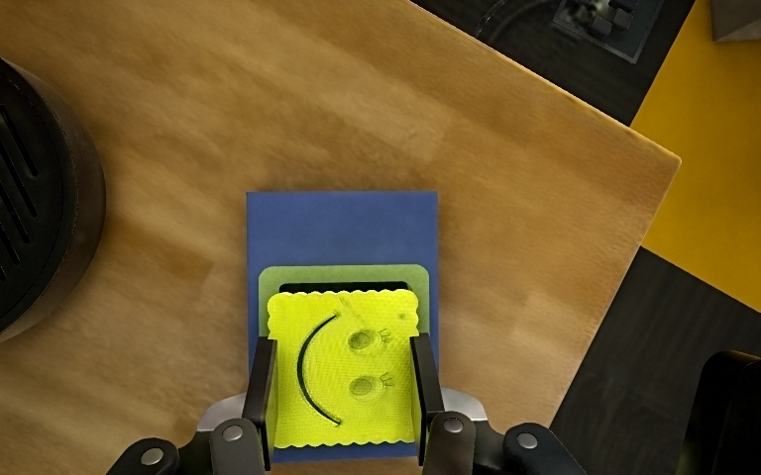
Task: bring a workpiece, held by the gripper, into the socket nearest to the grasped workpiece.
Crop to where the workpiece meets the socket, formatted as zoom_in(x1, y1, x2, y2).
zoom_in(220, 195, 500, 475)
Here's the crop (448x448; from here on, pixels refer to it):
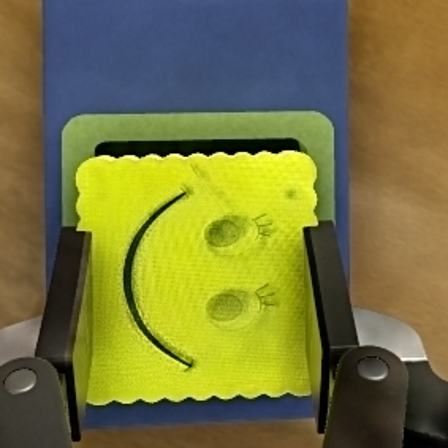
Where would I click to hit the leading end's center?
(199, 261)
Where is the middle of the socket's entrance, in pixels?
(200, 248)
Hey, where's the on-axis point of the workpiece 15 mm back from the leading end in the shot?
(199, 272)
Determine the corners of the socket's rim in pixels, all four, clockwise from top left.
(88, 141), (307, 137), (309, 352), (91, 362)
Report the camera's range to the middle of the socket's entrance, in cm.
21.0 cm
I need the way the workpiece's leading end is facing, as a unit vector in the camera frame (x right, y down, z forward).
[-0.06, 0.07, 1.00]
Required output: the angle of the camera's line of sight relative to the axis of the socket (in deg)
12.6
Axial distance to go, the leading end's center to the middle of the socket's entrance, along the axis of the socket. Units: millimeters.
Hard to tell when looking along the axis: about 1 to 23 mm. A side view would help.
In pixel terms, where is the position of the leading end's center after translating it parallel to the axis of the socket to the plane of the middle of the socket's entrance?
(199, 258)
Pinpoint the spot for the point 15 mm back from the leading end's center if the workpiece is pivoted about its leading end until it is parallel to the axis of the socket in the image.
(201, 277)
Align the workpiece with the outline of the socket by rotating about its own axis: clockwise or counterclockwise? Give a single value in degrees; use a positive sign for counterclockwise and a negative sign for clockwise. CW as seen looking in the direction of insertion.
-0.6
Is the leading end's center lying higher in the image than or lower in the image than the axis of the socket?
Lower
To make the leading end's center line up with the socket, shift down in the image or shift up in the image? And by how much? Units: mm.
2.2 mm up
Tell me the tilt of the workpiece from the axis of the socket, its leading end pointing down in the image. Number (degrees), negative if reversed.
4.7
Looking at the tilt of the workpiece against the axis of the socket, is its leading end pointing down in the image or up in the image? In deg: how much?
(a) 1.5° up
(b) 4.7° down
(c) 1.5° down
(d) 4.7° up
b
